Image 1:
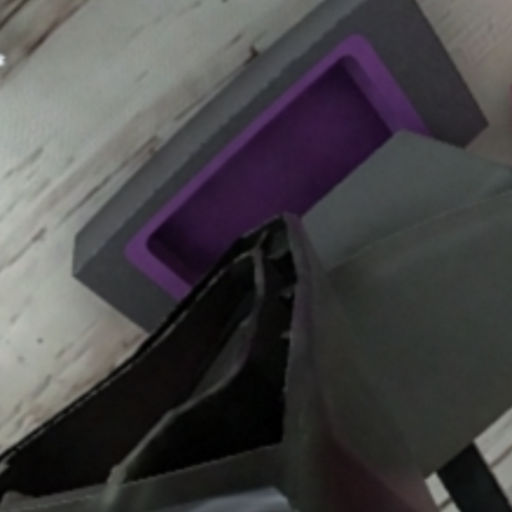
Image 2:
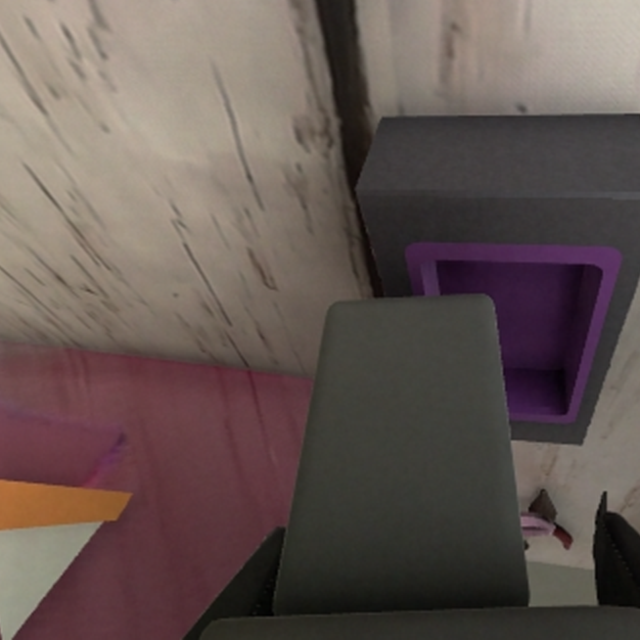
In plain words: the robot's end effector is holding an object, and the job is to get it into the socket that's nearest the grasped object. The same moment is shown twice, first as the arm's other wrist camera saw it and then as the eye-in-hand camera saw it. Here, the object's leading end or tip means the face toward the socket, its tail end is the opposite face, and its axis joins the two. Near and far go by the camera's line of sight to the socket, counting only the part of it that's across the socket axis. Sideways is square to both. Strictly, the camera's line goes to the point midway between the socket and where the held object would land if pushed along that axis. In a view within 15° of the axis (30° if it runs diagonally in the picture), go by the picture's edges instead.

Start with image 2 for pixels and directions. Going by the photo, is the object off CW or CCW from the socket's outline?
It's off 2° CW.

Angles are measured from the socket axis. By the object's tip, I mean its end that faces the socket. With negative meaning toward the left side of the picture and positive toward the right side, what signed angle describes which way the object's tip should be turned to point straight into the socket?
+7°

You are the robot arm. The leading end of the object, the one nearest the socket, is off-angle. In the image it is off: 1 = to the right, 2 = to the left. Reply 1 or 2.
2

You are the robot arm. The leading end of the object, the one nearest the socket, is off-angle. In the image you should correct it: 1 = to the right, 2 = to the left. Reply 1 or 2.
1

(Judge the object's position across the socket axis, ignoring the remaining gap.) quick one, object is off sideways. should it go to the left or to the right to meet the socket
to the right

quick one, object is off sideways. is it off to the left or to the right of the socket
to the left

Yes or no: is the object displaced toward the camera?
No

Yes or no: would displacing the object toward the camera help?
Yes

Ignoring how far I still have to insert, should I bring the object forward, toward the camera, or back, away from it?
I should bring it forward.
